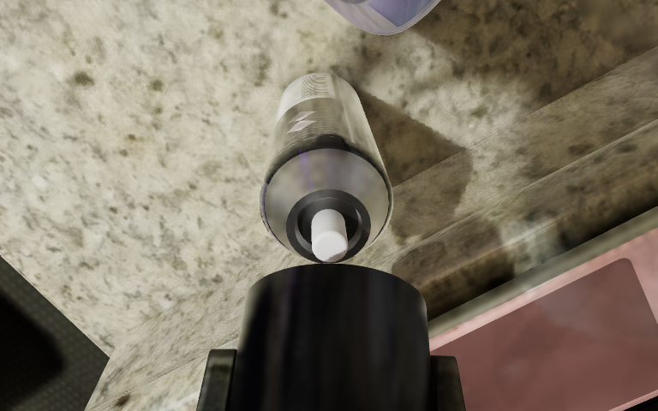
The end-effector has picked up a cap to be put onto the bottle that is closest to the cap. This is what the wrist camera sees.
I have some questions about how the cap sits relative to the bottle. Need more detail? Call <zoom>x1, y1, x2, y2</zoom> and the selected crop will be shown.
<zoom>170, 121, 460, 411</zoom>
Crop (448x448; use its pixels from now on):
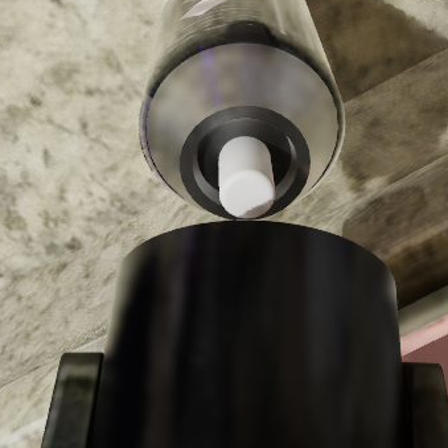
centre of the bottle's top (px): x=247, y=197
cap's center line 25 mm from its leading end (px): x=250, y=429
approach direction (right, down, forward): [-0.04, -0.44, 0.90]
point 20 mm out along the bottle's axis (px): x=252, y=252
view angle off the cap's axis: 64 deg
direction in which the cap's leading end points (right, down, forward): [0.04, -0.79, 0.62]
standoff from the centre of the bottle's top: 24.9 mm
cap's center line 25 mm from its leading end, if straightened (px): x=262, y=391
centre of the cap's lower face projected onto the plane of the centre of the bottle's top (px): x=249, y=218
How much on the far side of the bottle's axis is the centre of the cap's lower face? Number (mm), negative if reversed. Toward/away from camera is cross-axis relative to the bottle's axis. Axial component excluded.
5.4
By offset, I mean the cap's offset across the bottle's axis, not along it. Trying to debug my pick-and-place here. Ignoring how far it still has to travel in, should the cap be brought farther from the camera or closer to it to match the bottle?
Closer
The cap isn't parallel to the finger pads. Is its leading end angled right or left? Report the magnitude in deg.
right, 1 deg
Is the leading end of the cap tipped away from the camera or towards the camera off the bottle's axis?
towards
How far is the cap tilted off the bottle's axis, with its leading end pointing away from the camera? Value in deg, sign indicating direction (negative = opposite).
-25
